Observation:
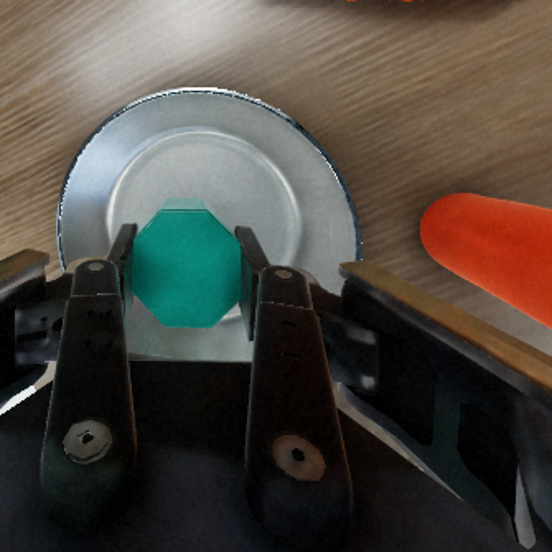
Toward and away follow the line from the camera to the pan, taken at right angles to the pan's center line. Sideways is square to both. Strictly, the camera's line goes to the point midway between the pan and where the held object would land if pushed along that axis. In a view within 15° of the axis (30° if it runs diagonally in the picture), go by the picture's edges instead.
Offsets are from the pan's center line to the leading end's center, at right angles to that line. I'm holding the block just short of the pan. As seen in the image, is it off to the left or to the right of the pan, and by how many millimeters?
To the left, 3 mm
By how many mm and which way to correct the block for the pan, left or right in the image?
3 mm right
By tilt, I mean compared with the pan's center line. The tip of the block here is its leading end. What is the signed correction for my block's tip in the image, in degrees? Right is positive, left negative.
5°
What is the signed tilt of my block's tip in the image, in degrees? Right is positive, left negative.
-5°
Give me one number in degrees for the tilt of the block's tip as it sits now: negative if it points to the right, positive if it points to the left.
+5°
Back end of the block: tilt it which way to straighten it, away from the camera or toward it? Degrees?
Away from the camera, 9°
